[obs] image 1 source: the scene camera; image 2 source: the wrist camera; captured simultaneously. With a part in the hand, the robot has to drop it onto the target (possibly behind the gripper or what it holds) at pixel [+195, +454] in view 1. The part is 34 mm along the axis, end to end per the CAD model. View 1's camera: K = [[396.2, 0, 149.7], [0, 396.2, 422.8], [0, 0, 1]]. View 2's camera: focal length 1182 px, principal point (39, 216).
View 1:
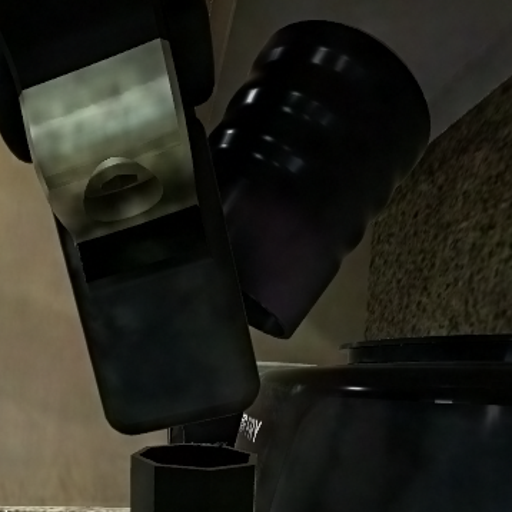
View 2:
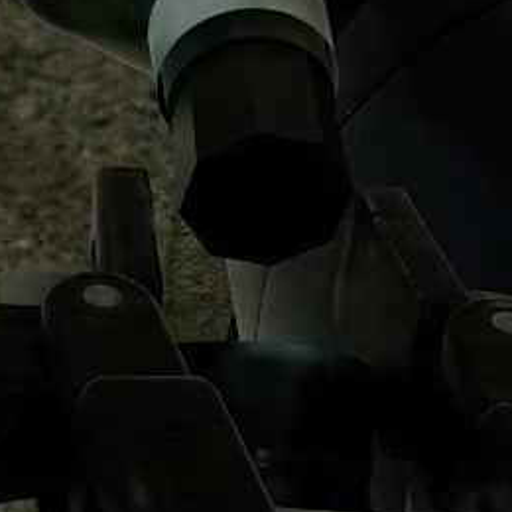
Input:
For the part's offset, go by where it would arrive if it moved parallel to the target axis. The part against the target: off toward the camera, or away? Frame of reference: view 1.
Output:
toward the camera
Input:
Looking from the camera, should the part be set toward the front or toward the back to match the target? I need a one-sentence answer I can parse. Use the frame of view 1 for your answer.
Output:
It should be set toward the back.
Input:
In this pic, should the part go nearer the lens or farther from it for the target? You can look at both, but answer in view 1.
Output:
Farther
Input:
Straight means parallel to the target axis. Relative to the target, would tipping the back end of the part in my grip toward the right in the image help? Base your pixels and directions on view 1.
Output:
No
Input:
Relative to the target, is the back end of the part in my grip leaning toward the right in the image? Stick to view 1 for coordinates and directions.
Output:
Yes
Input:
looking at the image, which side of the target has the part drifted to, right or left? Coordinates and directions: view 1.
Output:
right
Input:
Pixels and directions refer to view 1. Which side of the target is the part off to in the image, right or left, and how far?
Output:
Right, 3 mm
